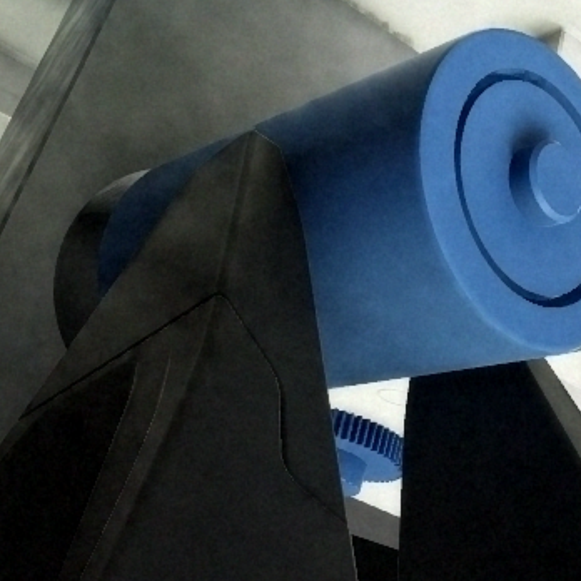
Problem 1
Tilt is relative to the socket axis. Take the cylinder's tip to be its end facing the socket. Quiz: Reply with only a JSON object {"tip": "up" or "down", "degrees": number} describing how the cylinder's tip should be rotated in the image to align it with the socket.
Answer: {"tip": "down", "degrees": 4}
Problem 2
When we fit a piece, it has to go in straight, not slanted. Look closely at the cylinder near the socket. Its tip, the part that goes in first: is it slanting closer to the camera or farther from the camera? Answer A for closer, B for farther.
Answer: A
